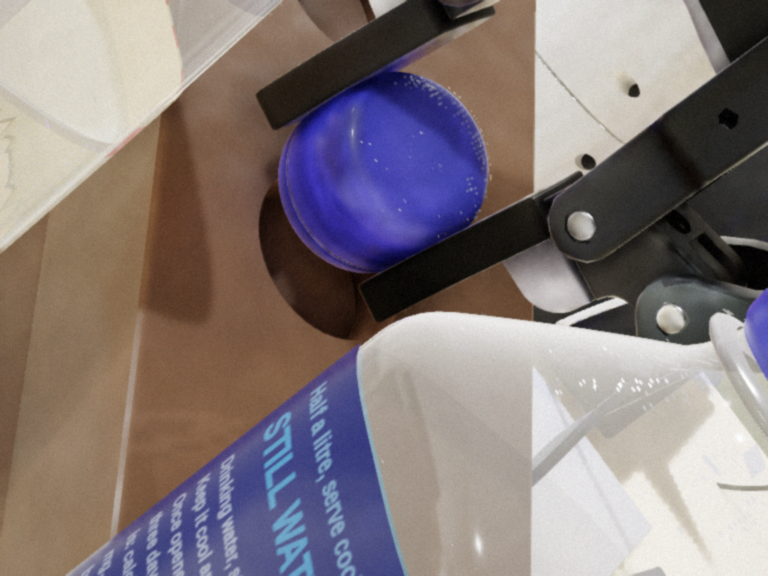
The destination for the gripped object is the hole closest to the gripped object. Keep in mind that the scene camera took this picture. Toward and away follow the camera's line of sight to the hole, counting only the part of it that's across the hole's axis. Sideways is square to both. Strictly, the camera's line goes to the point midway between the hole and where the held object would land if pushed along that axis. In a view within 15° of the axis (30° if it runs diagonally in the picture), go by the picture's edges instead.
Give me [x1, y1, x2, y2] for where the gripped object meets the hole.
[100, 10, 490, 400]
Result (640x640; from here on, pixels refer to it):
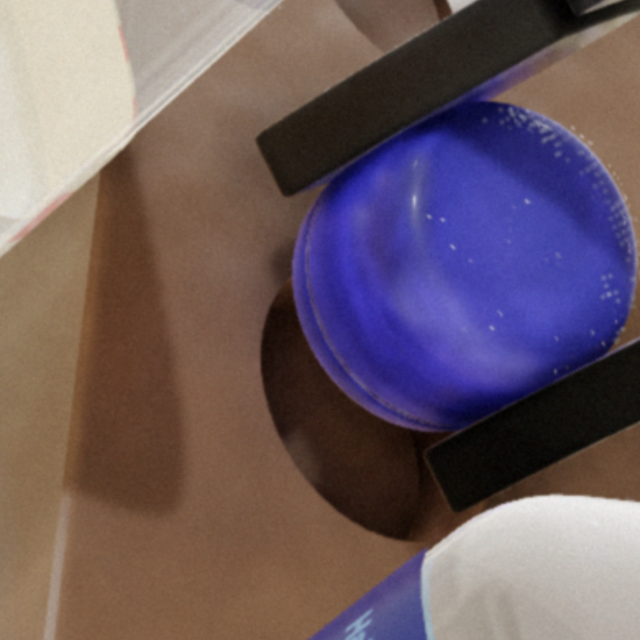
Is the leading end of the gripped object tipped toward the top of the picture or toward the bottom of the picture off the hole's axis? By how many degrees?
Up, 1 degree
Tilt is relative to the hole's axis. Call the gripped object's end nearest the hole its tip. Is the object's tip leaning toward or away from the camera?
It's leaning away from the camera.
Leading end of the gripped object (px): [408, 301]
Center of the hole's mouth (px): [384, 399]
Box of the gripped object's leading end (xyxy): [286, 169, 526, 435]
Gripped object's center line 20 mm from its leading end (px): [513, 240]
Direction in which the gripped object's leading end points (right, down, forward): [-0.53, 0.26, 0.81]
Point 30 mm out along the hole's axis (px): [573, 291]
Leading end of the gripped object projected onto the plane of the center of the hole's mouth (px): [358, 331]
